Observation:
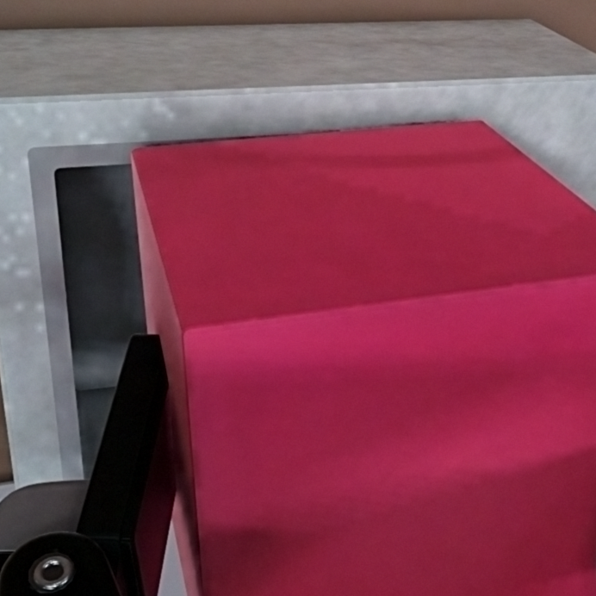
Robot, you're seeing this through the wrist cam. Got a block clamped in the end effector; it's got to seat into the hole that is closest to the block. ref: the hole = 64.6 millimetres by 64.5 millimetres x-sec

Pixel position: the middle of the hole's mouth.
[251, 321]

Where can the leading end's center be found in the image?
[316, 293]

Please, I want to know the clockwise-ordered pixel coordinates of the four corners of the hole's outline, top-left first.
[53, 168], [426, 146], [405, 440], [84, 488]

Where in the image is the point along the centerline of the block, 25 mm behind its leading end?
[354, 361]

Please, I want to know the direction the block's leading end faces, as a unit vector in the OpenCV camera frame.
[-0.30, -0.43, 0.85]

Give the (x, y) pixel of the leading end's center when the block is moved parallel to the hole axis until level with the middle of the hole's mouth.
[312, 284]

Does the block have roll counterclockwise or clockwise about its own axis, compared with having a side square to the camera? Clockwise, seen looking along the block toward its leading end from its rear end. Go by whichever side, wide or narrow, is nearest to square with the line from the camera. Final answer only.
Clockwise

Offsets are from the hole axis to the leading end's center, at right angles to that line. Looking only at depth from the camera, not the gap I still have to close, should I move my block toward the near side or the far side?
Toward the far side.

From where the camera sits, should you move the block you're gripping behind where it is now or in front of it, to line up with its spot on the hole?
Behind

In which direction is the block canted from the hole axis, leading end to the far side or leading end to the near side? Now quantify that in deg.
0°

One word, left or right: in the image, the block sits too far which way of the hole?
right

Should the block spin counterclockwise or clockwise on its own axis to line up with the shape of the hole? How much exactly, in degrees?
2° clockwise
